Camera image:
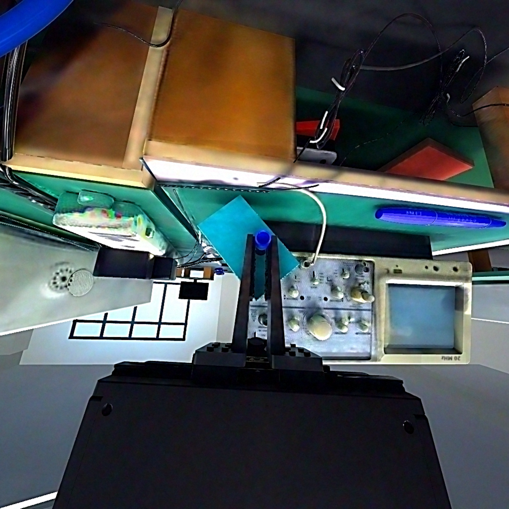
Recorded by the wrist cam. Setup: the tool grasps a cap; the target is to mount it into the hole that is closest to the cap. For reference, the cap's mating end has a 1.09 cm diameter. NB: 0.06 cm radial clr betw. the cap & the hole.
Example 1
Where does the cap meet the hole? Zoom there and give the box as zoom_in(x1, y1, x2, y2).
zoom_in(210, 180, 310, 280)
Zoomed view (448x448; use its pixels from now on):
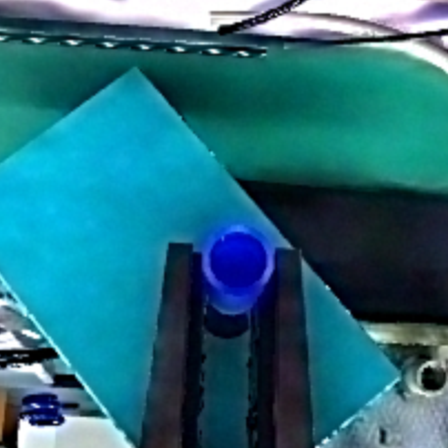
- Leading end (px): x=231, y=291
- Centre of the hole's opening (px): x=226, y=310
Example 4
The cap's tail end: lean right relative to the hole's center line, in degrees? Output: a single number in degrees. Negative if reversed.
-1
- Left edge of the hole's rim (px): x=197, y=310
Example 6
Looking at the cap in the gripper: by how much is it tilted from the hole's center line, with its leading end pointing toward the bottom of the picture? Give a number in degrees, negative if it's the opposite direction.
-4
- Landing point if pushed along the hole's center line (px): x=227, y=310
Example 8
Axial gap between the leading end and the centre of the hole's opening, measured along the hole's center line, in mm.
Hard to tell when looking along the axis: roughly 6 to 22 mm. A look from the side would help.
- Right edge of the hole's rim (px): x=256, y=310
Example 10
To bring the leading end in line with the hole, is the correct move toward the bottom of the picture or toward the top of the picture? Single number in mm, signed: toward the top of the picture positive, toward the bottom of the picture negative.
0.1
